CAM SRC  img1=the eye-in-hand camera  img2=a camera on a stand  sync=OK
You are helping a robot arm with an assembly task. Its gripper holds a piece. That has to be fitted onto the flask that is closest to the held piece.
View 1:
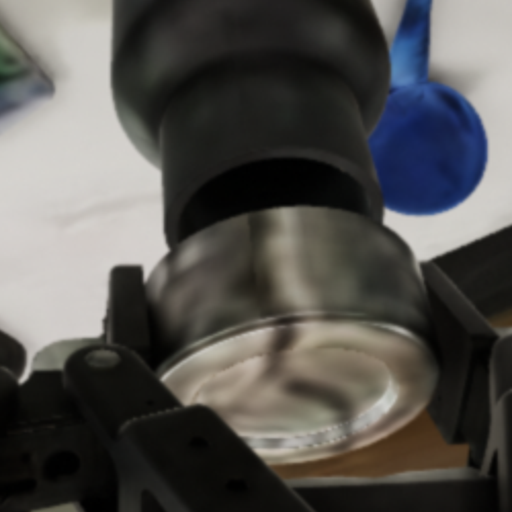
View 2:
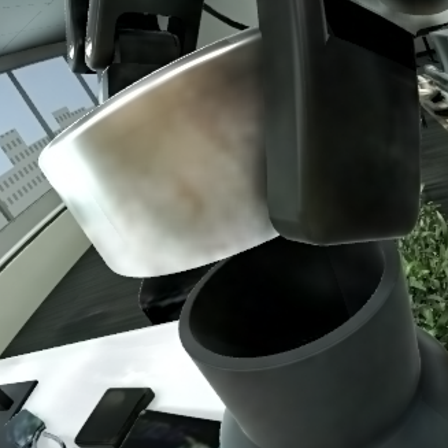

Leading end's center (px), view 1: (281, 300)
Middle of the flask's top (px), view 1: (275, 227)
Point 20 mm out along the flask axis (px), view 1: (286, 304)
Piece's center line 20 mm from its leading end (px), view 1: (293, 387)
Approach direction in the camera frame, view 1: [-0.01, -0.79, 0.61]
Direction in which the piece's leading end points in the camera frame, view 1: [-0.01, -0.78, 0.62]
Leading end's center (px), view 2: (240, 185)
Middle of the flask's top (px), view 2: (281, 278)
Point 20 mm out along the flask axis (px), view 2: (238, 192)
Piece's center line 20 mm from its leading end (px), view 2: (189, 88)
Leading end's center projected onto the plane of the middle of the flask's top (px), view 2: (283, 271)
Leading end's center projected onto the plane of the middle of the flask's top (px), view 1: (269, 221)
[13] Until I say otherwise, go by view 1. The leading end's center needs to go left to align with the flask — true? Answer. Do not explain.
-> No
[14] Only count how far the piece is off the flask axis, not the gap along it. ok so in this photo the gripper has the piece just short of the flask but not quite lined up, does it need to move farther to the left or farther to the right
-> farther to the right
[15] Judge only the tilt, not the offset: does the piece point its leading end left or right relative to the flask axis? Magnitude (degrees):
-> 0 degrees
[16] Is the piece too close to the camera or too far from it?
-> Too close
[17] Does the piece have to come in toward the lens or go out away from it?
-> out
